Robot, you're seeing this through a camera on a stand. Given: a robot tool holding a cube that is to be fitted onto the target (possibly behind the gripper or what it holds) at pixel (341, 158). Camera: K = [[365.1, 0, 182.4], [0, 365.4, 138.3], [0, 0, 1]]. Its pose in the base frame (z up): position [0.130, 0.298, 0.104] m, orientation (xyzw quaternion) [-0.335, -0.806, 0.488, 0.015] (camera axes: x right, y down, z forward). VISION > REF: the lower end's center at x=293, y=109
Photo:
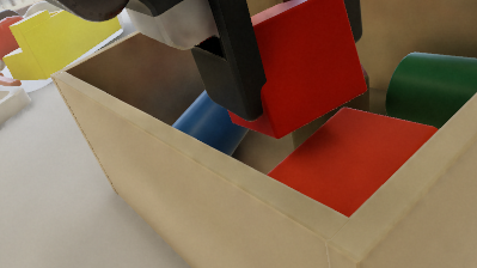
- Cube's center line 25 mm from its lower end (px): x=266, y=29
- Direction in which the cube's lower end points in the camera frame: [0.39, 0.87, 0.29]
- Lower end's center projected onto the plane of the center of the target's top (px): x=298, y=136
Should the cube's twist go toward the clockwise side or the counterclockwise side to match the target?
counterclockwise
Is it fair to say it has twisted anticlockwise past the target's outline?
No
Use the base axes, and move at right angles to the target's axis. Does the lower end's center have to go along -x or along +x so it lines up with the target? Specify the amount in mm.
+x, 2.4 mm
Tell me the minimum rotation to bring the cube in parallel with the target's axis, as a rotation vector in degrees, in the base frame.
[-15, 3, 0]
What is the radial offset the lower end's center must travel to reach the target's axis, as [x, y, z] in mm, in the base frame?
[2.4, 17.0, 0.0]
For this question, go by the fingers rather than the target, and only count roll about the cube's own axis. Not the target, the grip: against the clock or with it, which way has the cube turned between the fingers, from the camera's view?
with
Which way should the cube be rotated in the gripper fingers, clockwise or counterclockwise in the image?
Counterclockwise
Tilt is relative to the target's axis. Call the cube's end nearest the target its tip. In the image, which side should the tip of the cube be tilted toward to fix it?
Left
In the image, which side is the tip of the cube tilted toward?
Right
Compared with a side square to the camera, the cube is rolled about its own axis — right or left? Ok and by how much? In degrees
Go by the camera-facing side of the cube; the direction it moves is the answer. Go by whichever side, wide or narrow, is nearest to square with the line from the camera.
Right, 29°
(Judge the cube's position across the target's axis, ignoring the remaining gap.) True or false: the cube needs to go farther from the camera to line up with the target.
False
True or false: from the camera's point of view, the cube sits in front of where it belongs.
False
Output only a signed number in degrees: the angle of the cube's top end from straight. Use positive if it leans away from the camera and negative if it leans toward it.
12
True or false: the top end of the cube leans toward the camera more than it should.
False
